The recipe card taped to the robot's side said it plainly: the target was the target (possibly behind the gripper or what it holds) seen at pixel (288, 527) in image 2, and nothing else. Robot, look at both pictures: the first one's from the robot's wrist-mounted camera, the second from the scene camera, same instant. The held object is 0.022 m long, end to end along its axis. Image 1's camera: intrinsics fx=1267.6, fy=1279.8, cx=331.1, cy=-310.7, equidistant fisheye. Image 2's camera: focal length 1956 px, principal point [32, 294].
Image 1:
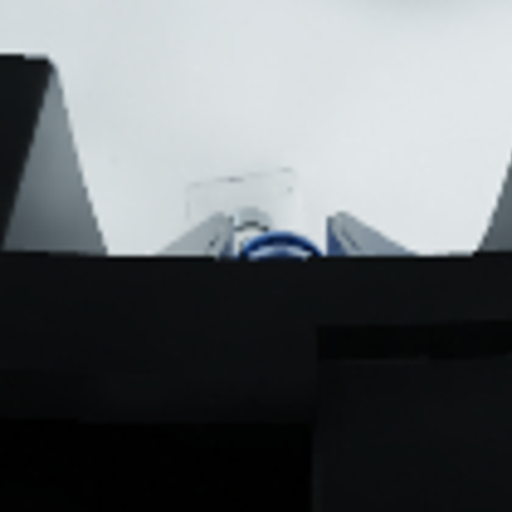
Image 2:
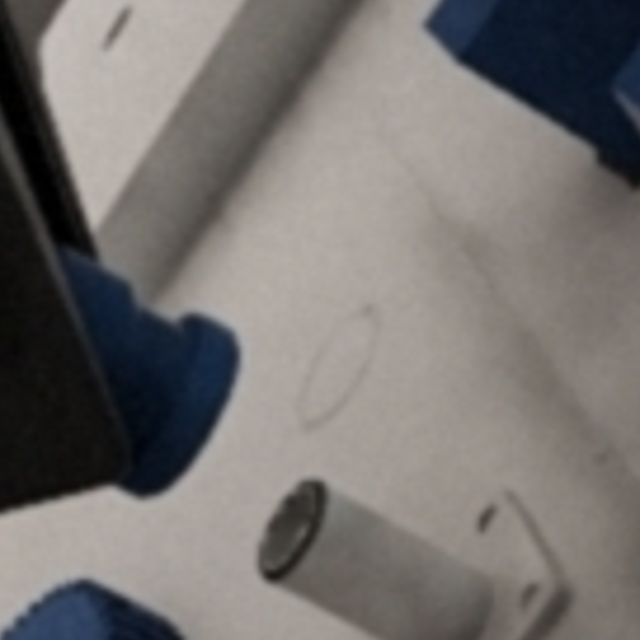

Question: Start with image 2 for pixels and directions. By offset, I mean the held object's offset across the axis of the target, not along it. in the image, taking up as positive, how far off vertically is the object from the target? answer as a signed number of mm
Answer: +4 mm
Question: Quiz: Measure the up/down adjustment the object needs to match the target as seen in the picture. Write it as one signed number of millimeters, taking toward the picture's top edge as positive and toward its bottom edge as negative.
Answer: -4 mm
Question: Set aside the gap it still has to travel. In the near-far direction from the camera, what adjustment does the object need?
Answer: Move it nearer the camera.
